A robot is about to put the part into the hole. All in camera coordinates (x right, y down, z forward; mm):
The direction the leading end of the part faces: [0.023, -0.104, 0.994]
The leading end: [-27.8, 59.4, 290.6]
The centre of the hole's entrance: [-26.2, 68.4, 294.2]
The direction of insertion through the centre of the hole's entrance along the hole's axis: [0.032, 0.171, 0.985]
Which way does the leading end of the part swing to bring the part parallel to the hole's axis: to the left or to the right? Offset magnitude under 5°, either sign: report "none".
none
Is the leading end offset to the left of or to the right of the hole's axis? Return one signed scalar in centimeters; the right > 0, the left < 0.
-0.15
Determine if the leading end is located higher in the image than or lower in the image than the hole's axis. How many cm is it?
Higher, 0.83 cm
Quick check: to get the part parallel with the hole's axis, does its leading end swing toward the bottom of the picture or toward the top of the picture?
Down
